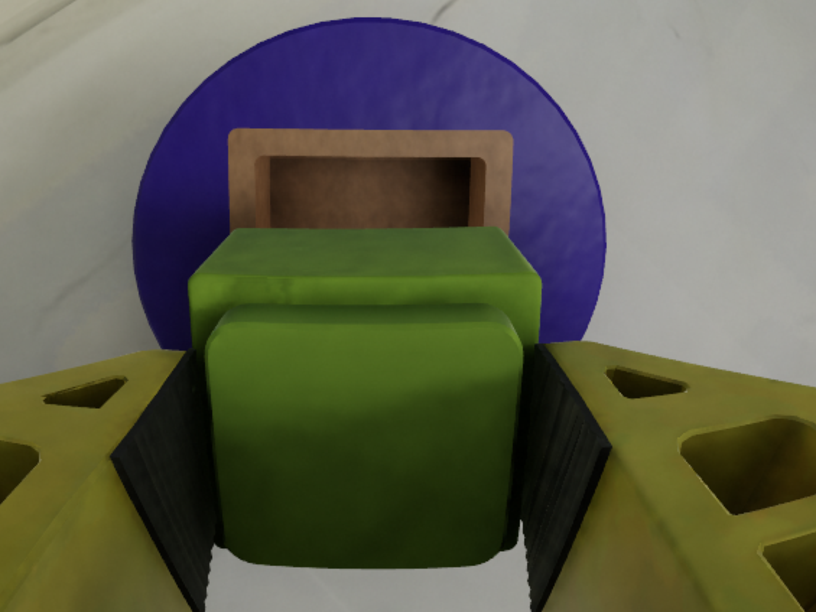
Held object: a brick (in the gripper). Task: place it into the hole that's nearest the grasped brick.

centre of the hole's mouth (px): (369, 267)

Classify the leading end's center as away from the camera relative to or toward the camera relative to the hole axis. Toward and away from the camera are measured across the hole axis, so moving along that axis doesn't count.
away

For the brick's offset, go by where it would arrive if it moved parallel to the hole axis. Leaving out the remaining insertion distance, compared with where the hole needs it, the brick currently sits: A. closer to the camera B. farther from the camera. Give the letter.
B

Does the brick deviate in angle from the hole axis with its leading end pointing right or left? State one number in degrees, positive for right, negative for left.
0.5
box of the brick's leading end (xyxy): [230, 225, 504, 459]
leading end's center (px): (367, 354)
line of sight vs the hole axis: 19.5 degrees

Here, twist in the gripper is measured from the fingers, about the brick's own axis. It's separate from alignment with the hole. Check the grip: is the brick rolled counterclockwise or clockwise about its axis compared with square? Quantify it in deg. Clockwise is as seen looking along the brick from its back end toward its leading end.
clockwise, 0.5 degrees
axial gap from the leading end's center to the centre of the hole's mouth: 21 mm

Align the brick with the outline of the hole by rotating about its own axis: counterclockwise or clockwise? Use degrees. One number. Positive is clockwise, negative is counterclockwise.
1.2
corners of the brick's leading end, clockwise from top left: (230, 227), (504, 225), (491, 459), (244, 459)
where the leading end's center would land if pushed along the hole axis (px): (368, 292)

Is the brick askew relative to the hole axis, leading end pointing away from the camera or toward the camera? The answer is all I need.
away

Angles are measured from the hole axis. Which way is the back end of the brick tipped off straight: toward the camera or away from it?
The back end is tipped toward the camera.
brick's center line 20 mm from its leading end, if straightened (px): (366, 448)
